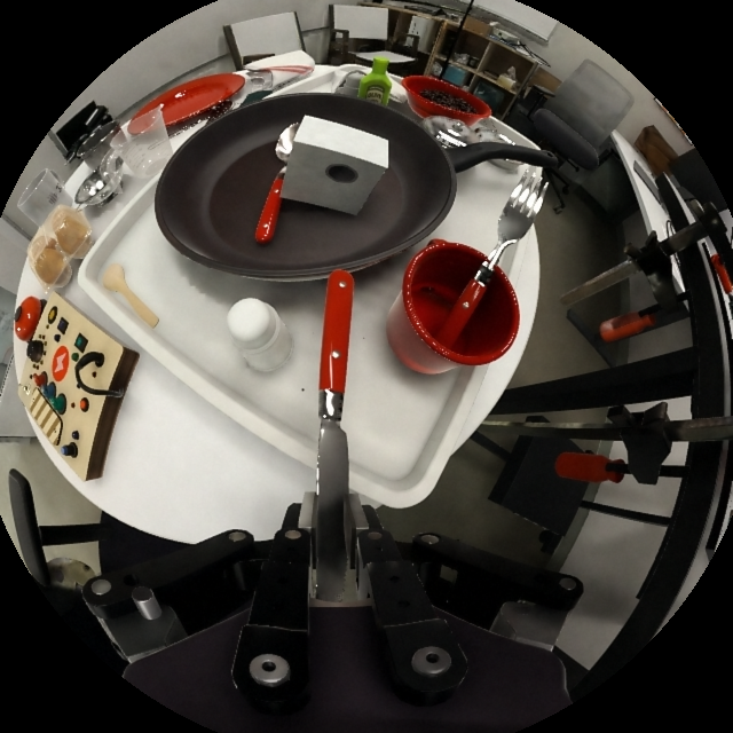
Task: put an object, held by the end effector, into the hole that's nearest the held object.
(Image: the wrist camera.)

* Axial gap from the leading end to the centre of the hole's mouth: 104.9 mm
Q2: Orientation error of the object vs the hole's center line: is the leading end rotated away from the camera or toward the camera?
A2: Away
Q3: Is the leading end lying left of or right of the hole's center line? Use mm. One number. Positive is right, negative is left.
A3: 10.4
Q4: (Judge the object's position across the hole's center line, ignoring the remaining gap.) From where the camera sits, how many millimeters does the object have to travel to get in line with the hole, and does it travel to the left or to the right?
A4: 10.4 mm, to the left
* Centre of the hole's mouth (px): [341, 173]
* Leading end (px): [342, 271]
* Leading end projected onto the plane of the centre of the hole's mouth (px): [353, 175]
